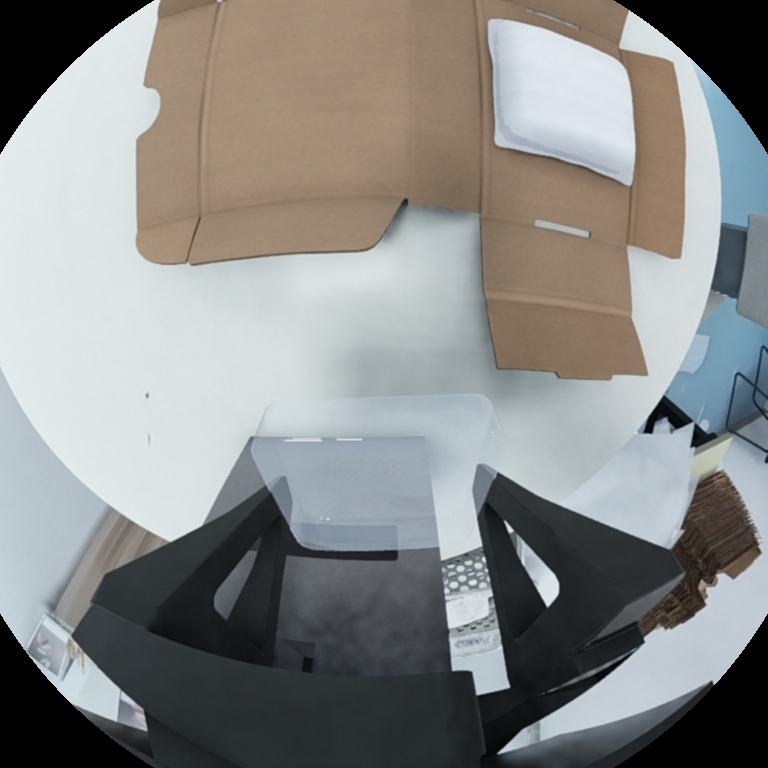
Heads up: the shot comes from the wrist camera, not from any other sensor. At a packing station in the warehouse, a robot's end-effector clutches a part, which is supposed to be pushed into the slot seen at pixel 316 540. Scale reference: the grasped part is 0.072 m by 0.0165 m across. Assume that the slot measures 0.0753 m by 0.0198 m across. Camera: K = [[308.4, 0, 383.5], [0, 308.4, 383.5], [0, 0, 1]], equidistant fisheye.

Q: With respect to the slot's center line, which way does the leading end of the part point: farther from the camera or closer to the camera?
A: Farther
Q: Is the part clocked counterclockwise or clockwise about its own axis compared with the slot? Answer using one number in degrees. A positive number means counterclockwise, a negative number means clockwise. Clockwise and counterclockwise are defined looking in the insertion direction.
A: 2
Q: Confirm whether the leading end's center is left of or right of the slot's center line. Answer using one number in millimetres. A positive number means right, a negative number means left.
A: 30.5
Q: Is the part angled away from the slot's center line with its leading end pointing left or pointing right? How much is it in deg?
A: Right, 1°
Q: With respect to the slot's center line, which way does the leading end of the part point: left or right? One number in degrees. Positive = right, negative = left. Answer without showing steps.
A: 1
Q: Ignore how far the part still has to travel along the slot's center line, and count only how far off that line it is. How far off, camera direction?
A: 8.2 mm too close to the camera.
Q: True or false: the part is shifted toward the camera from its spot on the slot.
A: True
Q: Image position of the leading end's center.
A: (383, 534)
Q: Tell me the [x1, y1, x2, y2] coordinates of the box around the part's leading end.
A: [309, 513, 459, 550]
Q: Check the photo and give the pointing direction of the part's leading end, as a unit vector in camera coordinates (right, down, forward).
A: [0.02, 0.80, 0.60]
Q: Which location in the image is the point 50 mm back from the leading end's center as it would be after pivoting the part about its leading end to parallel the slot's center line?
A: (377, 449)
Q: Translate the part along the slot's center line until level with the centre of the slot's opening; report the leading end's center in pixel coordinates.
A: (384, 541)
